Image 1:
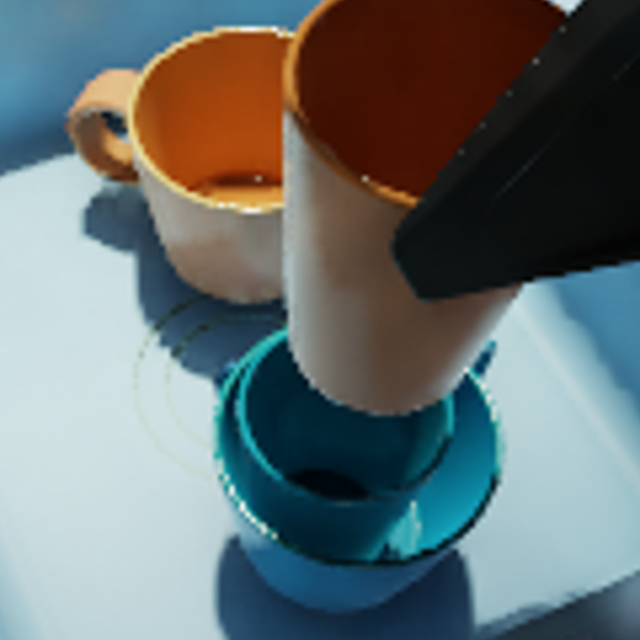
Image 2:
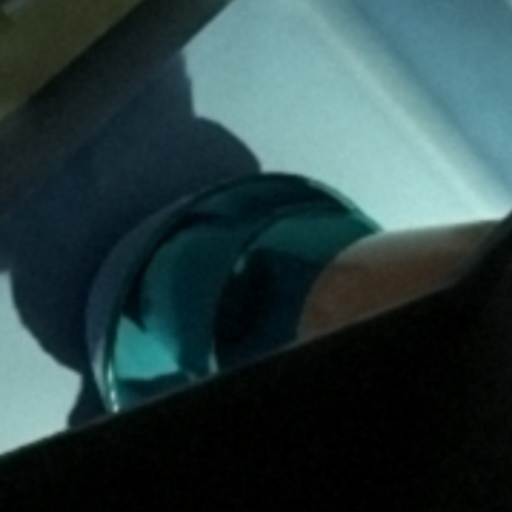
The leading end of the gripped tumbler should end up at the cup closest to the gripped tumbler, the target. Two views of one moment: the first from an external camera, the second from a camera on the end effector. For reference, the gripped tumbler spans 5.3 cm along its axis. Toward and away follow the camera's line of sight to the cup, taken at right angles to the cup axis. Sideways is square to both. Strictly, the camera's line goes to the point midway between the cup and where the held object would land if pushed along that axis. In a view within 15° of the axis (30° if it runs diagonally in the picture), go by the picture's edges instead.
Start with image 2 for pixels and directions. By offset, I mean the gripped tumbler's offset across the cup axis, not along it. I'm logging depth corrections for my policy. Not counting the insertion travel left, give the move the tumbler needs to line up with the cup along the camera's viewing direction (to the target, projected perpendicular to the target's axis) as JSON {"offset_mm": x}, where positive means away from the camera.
{"offset_mm": 4}
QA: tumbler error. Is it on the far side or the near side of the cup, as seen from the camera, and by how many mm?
Near side, 4 mm
